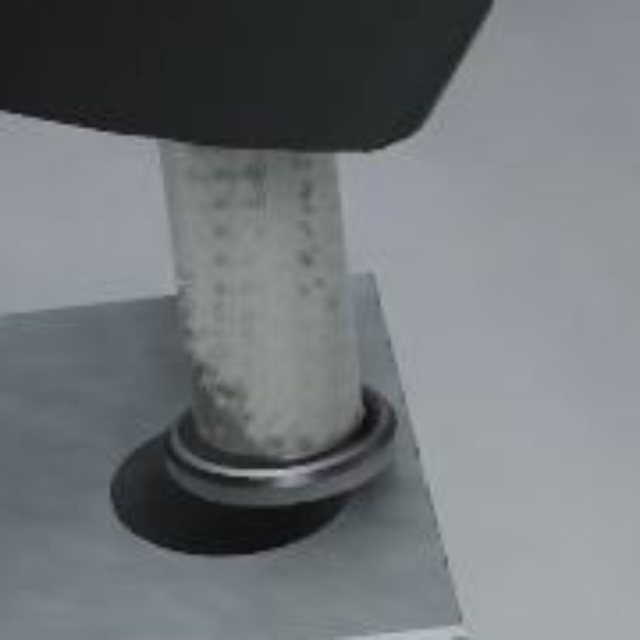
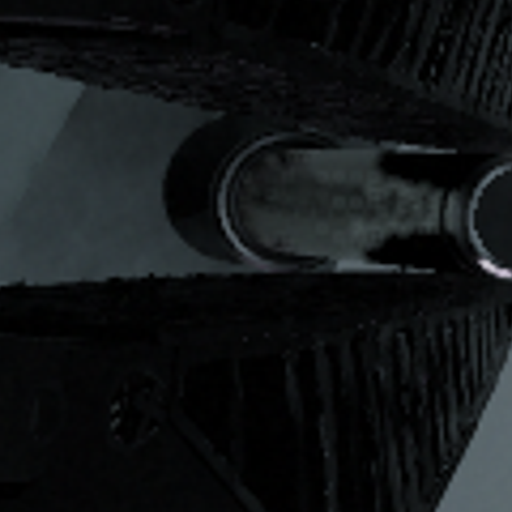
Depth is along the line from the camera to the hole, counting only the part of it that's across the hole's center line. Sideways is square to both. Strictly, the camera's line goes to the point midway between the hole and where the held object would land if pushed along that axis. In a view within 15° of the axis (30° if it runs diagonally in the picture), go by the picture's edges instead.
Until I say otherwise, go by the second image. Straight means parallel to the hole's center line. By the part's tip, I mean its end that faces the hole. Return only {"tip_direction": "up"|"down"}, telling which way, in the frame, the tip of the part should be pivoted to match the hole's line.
{"tip_direction": "up"}
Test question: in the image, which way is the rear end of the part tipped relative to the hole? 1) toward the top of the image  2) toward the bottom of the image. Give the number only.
1
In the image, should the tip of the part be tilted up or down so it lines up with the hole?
up
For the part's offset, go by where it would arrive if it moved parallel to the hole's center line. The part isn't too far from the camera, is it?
Yes, it is.
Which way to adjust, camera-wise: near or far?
Near.
